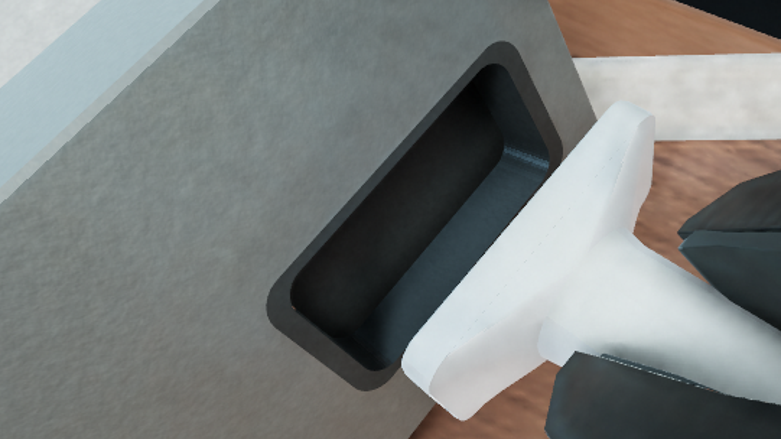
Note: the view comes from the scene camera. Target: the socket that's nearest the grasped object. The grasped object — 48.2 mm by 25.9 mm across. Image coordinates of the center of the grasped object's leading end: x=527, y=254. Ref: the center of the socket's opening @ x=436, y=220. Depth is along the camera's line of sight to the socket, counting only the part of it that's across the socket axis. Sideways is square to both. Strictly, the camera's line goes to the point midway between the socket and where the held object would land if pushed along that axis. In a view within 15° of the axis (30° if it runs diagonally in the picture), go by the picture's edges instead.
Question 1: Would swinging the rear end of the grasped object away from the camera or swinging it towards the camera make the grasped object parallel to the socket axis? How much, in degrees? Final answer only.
16.0° towards

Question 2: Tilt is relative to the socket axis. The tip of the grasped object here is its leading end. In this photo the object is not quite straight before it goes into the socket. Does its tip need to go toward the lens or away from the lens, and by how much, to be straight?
Away from the lens, 16.0°

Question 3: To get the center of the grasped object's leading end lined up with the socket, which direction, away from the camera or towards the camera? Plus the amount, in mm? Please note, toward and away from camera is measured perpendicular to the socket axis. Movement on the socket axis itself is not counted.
1 mm towards

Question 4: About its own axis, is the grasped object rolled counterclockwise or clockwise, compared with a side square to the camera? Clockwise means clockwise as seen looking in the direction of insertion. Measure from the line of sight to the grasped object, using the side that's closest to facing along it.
Clockwise

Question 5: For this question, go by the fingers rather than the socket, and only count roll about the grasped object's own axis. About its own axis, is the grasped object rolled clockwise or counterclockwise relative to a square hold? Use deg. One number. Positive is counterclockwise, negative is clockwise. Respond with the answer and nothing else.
0.5
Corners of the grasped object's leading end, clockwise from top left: x=624, y=85, x=625, y=179, x=441, y=404, x=389, y=360
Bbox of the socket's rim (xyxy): [276, 50, 555, 380]
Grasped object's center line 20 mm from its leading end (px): x=646, y=336
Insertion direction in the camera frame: [-0.64, -0.32, 0.69]
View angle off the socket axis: 45.5°
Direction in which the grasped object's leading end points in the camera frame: [-0.73, -0.50, 0.47]
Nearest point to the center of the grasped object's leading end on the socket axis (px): x=519, y=265
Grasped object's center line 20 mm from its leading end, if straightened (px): x=644, y=314
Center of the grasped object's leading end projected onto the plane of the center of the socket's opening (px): x=444, y=212
